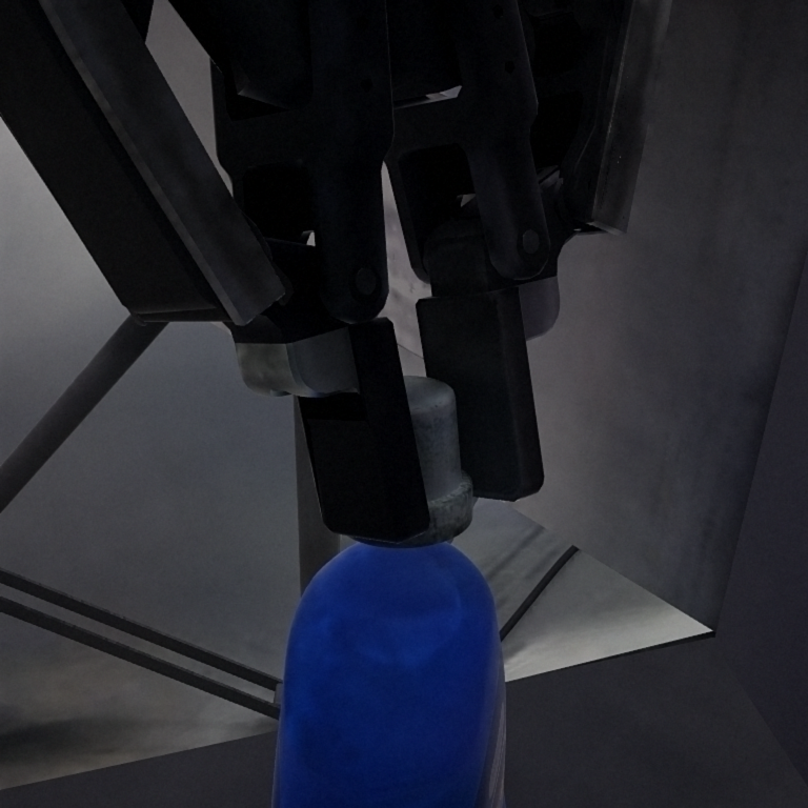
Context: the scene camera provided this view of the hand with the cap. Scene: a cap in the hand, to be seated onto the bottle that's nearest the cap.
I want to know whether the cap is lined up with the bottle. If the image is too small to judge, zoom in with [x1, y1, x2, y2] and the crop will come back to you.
[260, 390, 510, 640]
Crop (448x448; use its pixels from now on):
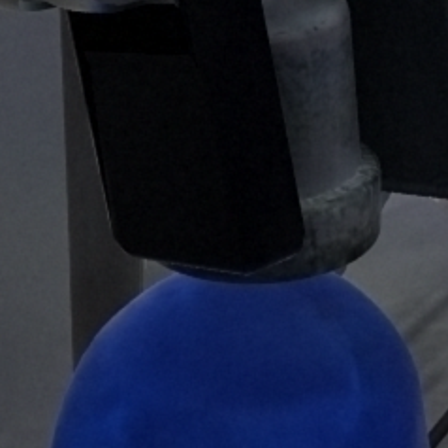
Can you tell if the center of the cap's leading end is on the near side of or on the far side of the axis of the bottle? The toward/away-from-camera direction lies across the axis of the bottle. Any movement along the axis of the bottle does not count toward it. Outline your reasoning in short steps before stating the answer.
Leading end at [258, 230], bottle at [244, 329]
Gap along the axis ≈ 7.6 mm
Pushed straight on, it lands at [256, 282]
Its miss has a component of 47.4 px to the far side
Scale that way ≈ 6.92 px/mm
Offset = 47.4 / 6.92 = 6.8 mm
So: far side
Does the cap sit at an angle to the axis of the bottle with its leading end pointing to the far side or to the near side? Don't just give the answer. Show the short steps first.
Leading end at [258, 230]
10 mm back along its center line: [255, 140]
If it were straight, that would be at [260, 157]
The difference has a component of 20.4 px to the far side
At about 6.62 px/mm, that's 20.4 / 6.62 = 3.1 mm
Its rear end leans asin(3.1 / 10) = 18° that way, so its leading end points to the near side
So: near side
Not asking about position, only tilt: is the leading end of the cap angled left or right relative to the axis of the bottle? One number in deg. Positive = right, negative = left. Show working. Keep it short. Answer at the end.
Leading end at [258, 230]
10 mm back along its center line: [255, 140]
If it were straight, that would be at [260, 157]
The difference has a component of 5.4 px left
At about 9.88 px/mm, that's 5.4 / 9.88 = 0.5 mm
Its rear end leans asin(0.5 / 10) = 3° that way, so its leading end points right
So: 3
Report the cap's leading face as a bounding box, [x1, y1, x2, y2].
[135, 179, 381, 286]
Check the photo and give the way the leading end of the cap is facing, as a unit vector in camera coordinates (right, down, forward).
[0.02, 0.93, 0.36]
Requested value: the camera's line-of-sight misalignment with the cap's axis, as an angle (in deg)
64°
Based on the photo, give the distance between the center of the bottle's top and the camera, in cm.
25.5 cm
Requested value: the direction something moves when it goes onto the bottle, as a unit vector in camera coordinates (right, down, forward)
[-0.02, 0.78, 0.63]
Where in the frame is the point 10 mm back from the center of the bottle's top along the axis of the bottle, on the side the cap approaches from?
[246, 259]
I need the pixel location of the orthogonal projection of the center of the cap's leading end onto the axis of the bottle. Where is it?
[246, 277]
